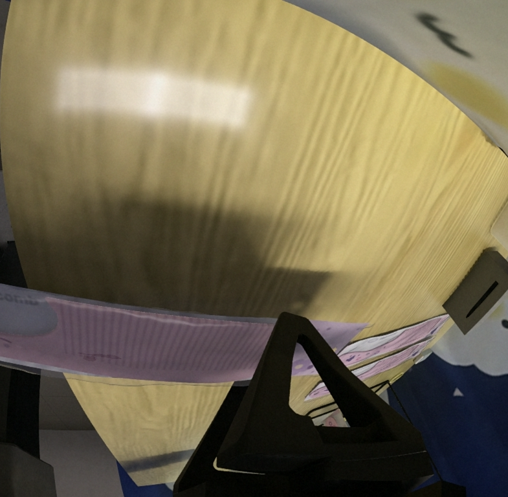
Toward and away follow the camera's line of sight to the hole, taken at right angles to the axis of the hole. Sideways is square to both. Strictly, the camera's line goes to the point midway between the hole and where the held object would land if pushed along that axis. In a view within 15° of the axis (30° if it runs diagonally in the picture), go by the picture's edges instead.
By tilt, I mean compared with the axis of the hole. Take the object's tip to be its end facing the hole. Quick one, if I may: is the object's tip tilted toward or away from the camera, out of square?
Away

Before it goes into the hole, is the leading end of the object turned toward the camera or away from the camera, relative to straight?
away

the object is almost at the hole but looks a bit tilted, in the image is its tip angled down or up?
its tip is angled down.
